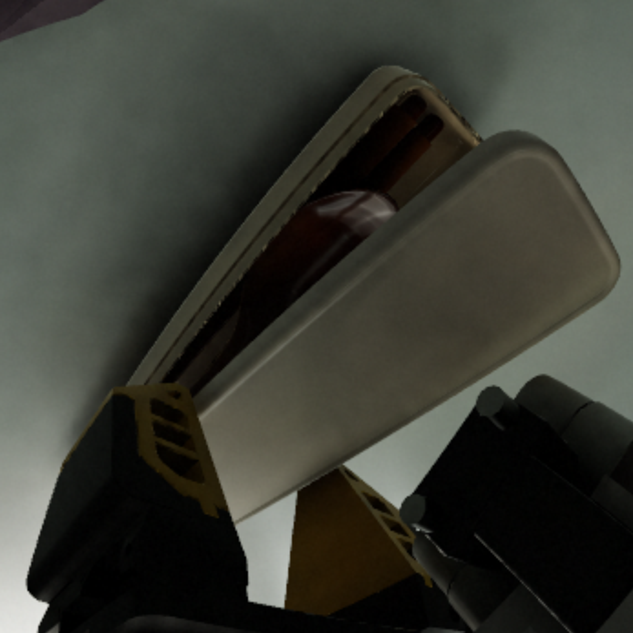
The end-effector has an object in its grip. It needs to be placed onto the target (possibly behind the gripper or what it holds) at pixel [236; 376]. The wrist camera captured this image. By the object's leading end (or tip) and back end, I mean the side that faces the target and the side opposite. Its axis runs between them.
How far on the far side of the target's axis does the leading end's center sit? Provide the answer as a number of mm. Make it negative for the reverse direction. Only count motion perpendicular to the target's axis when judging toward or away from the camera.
-2.1
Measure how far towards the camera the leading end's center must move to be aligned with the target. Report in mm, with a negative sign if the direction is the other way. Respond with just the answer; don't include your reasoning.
-2.1
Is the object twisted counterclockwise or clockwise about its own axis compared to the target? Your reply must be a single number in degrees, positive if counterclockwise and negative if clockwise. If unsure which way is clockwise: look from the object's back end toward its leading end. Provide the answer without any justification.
-0.6
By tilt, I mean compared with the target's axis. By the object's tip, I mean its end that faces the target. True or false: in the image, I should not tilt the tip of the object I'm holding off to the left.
False
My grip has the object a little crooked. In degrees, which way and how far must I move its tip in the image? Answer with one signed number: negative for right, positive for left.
12.1°
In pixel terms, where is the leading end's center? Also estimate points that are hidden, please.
(255, 437)
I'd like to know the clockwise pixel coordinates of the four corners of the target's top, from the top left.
(419, 69), (511, 176), (153, 529), (63, 517)
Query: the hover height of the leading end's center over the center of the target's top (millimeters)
29.7
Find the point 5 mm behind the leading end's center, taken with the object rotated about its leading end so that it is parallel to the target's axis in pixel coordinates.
(258, 449)
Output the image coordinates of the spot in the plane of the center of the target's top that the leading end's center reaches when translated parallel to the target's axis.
(236, 372)
